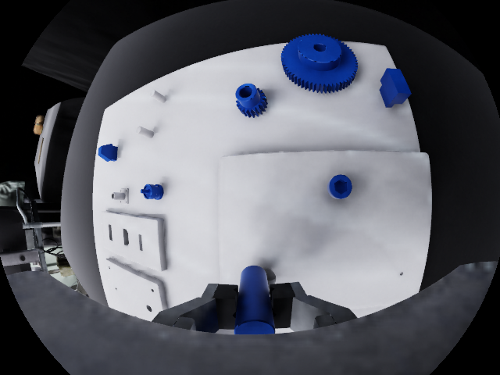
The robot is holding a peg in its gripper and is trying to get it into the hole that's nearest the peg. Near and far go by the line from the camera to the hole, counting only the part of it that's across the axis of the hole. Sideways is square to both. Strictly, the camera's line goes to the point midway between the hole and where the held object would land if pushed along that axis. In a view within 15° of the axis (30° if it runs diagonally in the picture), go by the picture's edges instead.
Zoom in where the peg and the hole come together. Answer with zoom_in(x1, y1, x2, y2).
zoom_in(190, 220, 310, 340)
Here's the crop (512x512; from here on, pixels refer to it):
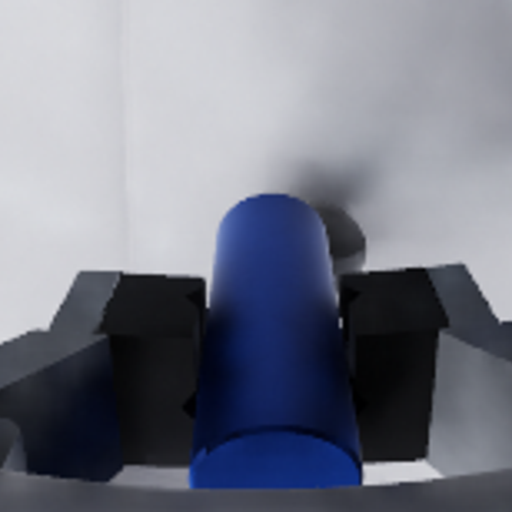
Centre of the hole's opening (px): [312, 249]
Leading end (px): [271, 239]
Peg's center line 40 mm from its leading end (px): [275, 423]
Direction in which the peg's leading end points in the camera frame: [0.01, -0.02, 1.00]
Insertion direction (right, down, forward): [0.29, 0.06, 0.96]
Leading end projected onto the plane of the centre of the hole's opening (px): [282, 222]
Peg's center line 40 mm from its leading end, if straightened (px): [163, 388]
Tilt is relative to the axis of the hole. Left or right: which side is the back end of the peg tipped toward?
Right
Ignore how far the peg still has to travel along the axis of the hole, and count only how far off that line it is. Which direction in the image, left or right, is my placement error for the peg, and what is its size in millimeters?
Left, 6.1 mm
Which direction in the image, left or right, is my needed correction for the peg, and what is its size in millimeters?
Right, 6.1 mm
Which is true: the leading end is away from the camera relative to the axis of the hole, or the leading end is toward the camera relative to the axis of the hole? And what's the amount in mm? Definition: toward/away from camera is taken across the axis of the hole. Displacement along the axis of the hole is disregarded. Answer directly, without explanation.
Toward, 1.6 mm
